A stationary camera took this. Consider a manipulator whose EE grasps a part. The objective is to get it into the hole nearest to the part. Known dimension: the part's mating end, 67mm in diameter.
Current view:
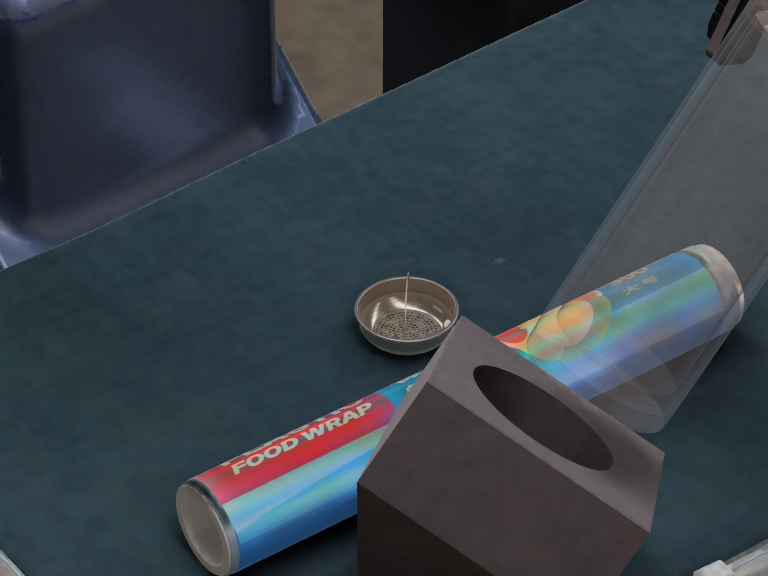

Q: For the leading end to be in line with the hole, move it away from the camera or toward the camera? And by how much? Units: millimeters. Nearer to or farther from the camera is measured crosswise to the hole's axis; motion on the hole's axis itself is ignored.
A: 5.4 mm away
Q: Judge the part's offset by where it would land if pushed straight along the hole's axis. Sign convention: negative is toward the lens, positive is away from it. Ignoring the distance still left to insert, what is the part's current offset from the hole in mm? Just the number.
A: -5.4
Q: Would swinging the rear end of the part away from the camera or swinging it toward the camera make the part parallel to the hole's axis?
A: Away
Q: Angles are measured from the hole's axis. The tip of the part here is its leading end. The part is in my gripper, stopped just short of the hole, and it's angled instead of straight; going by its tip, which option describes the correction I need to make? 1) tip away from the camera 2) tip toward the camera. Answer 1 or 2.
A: 2
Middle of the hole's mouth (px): (543, 417)
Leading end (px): (594, 383)
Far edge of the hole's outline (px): (557, 399)
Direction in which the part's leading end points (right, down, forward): [-0.50, 0.79, 0.34]
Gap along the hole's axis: 25.9 mm
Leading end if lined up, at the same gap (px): (579, 367)
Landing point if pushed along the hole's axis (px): (559, 432)
